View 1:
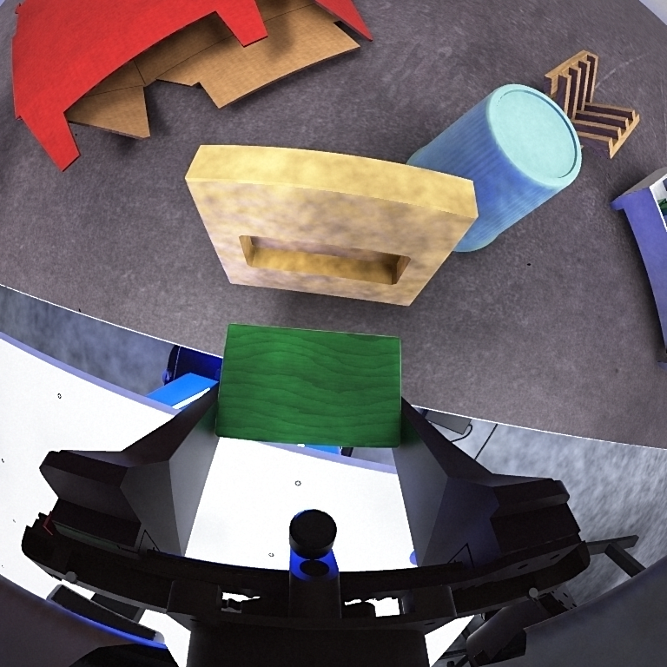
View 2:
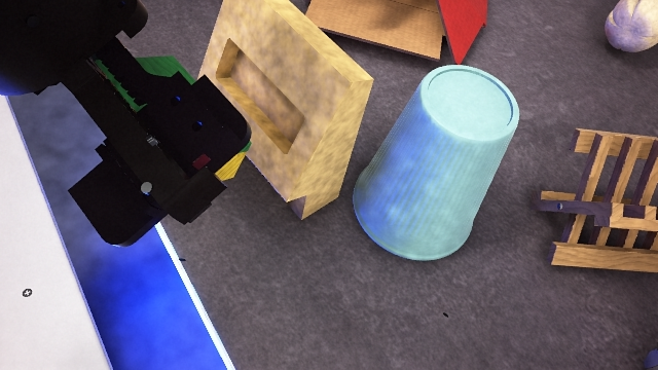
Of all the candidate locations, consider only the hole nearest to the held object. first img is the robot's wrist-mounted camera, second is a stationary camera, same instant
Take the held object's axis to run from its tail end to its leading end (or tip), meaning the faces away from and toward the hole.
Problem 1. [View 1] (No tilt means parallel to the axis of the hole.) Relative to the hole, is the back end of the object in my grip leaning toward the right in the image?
Yes
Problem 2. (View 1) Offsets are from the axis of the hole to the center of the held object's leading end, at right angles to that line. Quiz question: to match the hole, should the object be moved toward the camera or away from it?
Toward it
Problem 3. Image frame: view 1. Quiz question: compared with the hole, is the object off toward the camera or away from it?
Away from it
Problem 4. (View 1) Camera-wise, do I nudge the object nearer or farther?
nearer
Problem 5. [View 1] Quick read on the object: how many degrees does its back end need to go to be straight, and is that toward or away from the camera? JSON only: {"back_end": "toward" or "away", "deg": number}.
{"back_end": "away", "deg": 2}
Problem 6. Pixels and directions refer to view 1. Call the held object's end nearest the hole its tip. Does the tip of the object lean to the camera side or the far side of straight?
It leans to the far side, by 2°.
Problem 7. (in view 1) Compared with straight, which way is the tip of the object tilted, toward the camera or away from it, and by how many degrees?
Away from the camera, 2°
